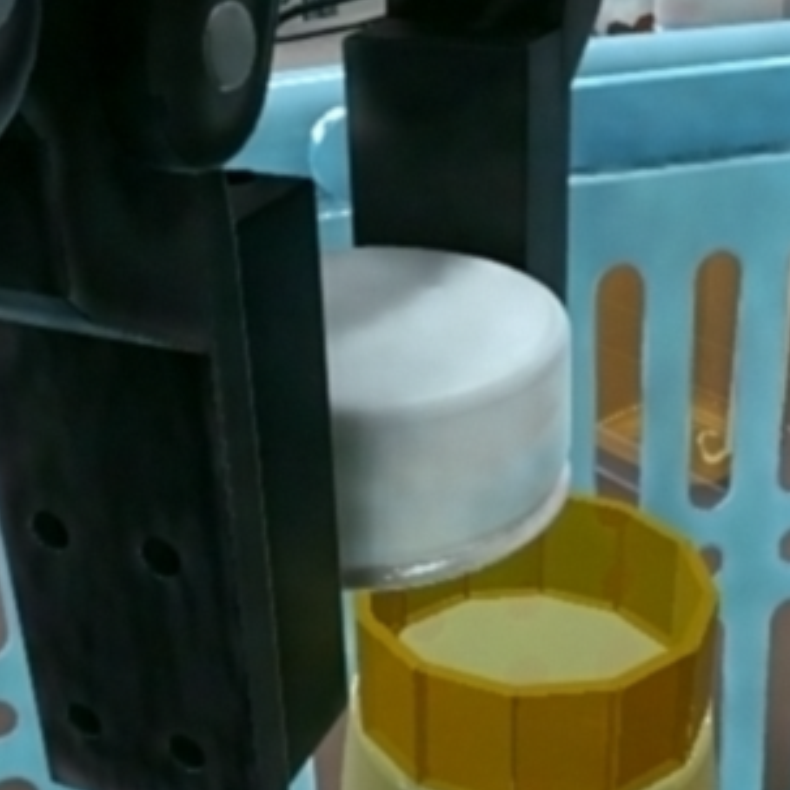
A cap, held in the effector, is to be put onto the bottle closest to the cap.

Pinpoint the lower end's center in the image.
(365, 476)
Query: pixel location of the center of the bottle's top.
(531, 578)
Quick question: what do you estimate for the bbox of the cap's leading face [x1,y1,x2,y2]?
[162, 388, 570, 593]
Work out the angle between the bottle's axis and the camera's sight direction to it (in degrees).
56
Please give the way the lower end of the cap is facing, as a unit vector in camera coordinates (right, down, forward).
[0.04, 0.90, 0.44]
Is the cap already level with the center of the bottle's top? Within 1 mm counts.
No
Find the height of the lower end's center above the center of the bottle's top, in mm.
5.0
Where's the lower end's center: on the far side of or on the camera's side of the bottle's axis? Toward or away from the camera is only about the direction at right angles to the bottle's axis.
Far side
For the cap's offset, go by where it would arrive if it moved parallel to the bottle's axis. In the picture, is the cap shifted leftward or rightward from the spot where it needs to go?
It's shifted leftward.
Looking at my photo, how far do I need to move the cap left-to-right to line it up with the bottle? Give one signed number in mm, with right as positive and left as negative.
+15.4 mm
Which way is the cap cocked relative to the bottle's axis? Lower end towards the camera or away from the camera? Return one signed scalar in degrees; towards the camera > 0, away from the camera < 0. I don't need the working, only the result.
0
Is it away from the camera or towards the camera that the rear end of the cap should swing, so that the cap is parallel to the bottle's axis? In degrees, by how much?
0 degrees
